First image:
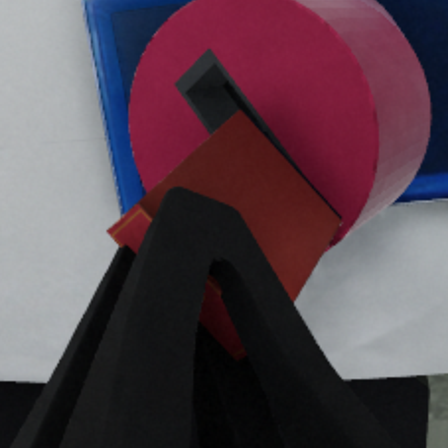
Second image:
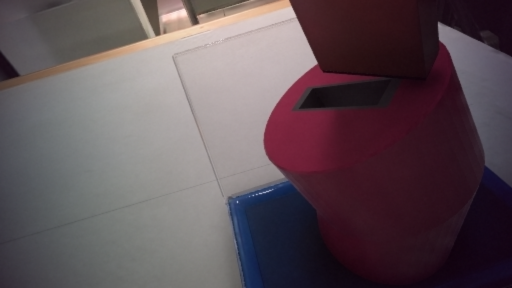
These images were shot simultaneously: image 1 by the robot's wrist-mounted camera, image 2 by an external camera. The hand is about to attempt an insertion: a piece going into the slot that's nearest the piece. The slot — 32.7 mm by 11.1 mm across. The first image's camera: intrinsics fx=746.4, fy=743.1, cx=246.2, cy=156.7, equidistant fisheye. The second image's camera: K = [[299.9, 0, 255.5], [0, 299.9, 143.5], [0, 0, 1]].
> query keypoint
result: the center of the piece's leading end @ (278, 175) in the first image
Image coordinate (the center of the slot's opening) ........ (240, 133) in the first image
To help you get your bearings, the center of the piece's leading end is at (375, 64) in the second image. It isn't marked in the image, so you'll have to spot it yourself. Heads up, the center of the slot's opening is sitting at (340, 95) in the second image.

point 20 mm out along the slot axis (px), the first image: (191, 149)
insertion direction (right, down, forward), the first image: [0.50, -0.18, 0.85]
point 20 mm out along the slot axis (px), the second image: (310, 49)
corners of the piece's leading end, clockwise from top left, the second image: (335, 50), (440, 53), (426, 81), (321, 73)
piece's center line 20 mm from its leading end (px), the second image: (359, 7)
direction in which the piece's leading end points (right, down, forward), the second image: [0.48, 0.54, 0.69]
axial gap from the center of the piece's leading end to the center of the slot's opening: 6.7 mm
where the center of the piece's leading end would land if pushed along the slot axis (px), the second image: (383, 80)
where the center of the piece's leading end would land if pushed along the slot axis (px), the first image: (292, 169)

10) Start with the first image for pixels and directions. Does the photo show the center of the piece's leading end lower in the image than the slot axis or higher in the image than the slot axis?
lower

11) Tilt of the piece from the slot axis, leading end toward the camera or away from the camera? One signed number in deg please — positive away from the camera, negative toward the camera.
0

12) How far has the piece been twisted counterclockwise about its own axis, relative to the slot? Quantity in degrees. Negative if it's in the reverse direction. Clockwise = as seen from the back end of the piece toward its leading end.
-2

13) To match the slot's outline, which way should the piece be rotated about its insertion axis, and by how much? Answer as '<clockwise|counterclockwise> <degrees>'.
counterclockwise 2

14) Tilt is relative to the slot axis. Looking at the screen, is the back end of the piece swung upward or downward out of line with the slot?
downward

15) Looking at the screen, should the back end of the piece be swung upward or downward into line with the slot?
upward

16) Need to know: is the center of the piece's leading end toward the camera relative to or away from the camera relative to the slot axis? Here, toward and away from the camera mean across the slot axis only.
toward

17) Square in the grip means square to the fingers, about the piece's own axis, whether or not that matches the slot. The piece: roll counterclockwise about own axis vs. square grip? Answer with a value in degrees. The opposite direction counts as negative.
0
